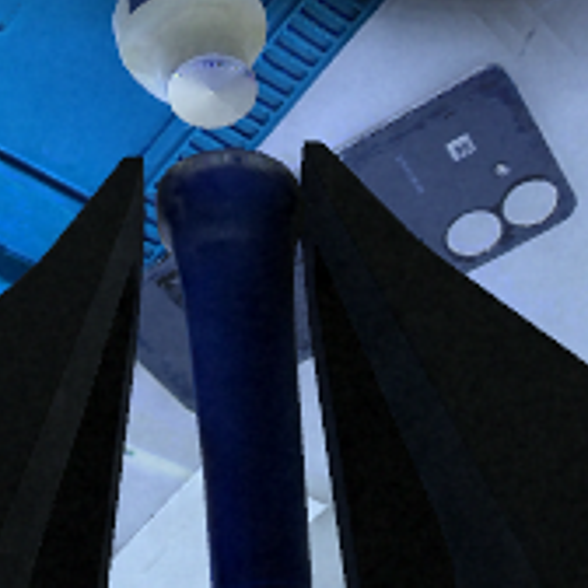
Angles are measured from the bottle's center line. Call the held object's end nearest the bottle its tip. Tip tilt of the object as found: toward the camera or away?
As found, the tip is tilted 10° toward the camera.

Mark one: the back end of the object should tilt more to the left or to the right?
right

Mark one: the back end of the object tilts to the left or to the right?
left

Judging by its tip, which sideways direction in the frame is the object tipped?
Right
